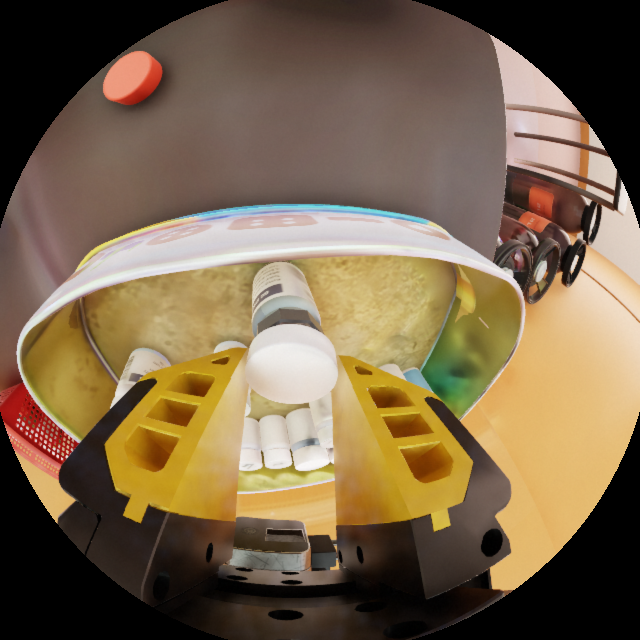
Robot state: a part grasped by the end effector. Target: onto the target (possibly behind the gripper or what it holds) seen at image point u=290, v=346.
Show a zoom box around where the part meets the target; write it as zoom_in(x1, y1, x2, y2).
zoom_in(200, 260, 350, 410)
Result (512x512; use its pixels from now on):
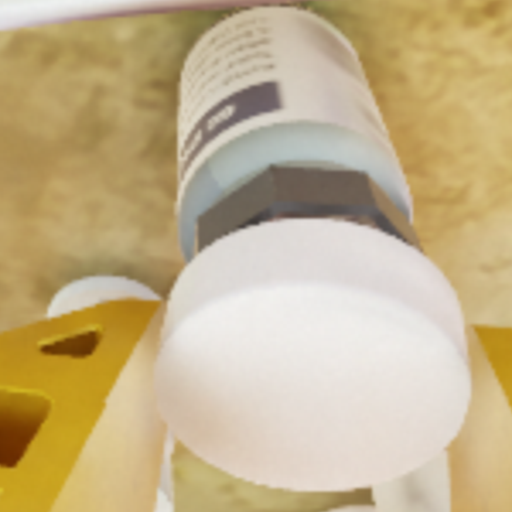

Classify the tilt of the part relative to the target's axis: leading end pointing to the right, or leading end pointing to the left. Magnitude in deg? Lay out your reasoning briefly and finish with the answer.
Leading end at x=314, y=333
10 mm back along its center line: x=311, y=402
If it were straight, that would be at x=328, y=402
The difference has a component of 16.8 px to the left
At about 9.71 px/mm, that's 16.8 / 9.71 = 1.7 mm
Its tail end leans asin(1.7 / 10) = 10° that way, so its leading end points to the right
Answer: right, 10 degrees

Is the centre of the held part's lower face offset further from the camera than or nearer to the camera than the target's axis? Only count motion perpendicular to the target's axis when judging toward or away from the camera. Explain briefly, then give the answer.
Leading end at x=314, y=333, target at x=308, y=295
Gap along the axis ≈ 3.9 mm
Pushed straight on, it lands at x=309, y=309
Its miss has a component of 13.6 px further from the camera
Scale that way ≈ 6.23 px/mm
Offset = 13.6 / 6.23 = 2.2 mm
Answer: further

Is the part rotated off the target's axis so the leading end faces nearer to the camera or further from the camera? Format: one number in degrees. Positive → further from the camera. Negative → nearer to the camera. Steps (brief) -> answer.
Leading end at x=314, y=333
10 mm back along its center line: x=311, y=402
If it were straight, that would be at x=328, y=402
The difference has a component of 1.8 px nearer to the camera
At about 5.97 px/mm, that's 1.8 / 5.97 = 0.3 mm
Its tail end leans asin(0.3 / 10) = 2° that way, so its leading end points further from the camera
Answer: 2
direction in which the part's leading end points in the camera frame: [-0.06, -0.59, 0.80]
